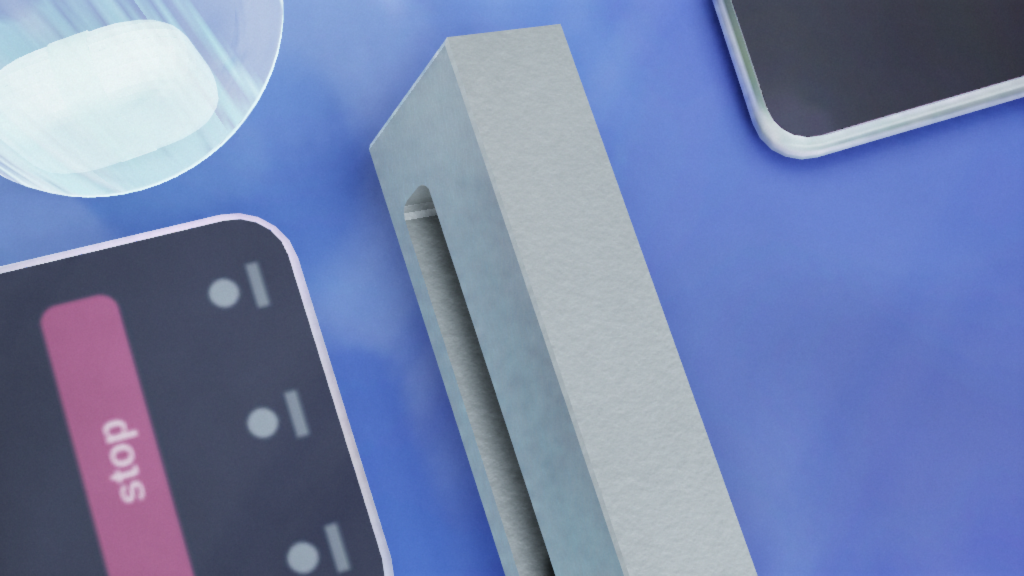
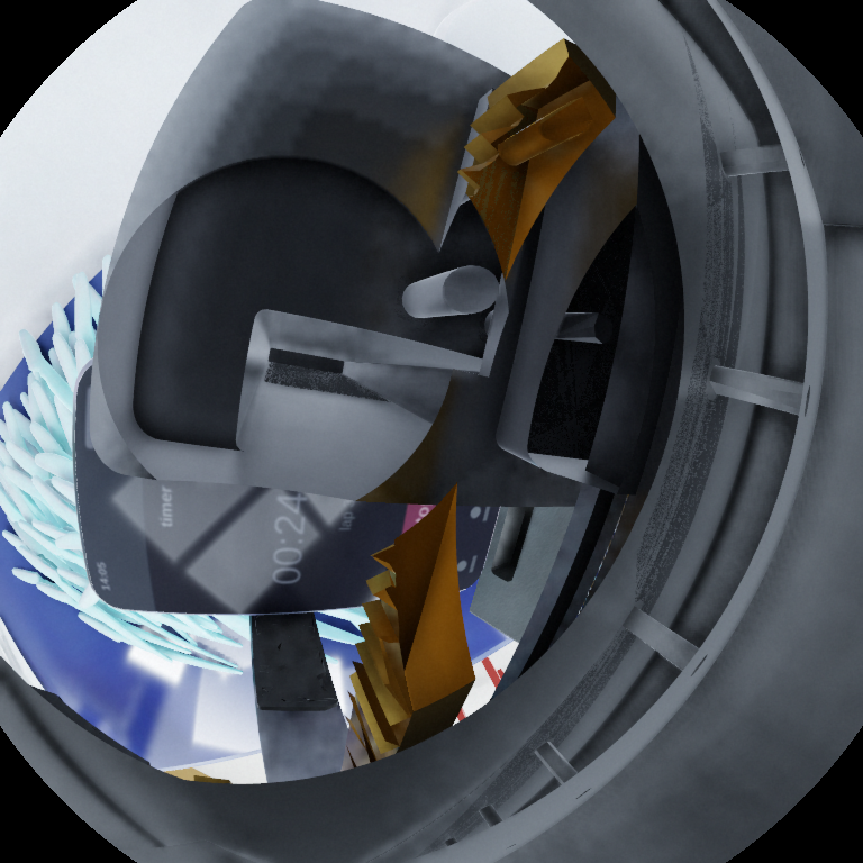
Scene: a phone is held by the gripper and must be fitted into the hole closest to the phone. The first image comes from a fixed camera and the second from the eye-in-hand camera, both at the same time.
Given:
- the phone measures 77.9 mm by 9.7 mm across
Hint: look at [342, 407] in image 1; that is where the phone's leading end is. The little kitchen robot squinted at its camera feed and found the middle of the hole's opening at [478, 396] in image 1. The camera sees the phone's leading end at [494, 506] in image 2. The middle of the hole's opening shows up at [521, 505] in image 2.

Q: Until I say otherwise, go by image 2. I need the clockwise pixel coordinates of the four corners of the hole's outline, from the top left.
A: [529, 419], [554, 425], [510, 584], [490, 572]
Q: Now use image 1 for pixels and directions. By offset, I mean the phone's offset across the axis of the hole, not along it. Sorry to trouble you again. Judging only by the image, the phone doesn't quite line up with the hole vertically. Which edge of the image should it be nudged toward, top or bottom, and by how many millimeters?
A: Bottom, 3.4 mm
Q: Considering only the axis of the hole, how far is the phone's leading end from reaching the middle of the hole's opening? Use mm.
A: 27.1 mm
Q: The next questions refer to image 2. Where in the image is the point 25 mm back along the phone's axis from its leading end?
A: [447, 508]
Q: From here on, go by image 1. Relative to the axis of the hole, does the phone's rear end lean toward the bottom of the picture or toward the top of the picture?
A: Down
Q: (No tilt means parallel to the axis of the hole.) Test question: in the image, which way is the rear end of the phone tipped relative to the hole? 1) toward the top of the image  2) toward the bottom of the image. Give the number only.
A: 2
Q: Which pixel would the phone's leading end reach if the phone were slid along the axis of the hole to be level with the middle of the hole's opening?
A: [478, 377]
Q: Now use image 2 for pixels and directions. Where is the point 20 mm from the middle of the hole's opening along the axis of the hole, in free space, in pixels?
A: [498, 509]
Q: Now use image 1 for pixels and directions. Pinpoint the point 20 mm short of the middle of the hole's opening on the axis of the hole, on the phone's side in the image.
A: [379, 419]
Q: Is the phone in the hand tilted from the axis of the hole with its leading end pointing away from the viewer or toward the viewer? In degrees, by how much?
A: 11 degrees toward
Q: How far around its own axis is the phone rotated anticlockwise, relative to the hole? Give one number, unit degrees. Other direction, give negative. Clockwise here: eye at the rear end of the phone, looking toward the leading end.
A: 0
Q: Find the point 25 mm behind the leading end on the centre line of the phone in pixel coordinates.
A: [202, 445]
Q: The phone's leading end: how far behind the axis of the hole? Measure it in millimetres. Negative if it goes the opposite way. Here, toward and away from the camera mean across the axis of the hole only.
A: -1.7
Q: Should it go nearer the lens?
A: No
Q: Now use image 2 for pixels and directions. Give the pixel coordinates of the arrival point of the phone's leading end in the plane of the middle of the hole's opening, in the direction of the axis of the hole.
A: [527, 501]
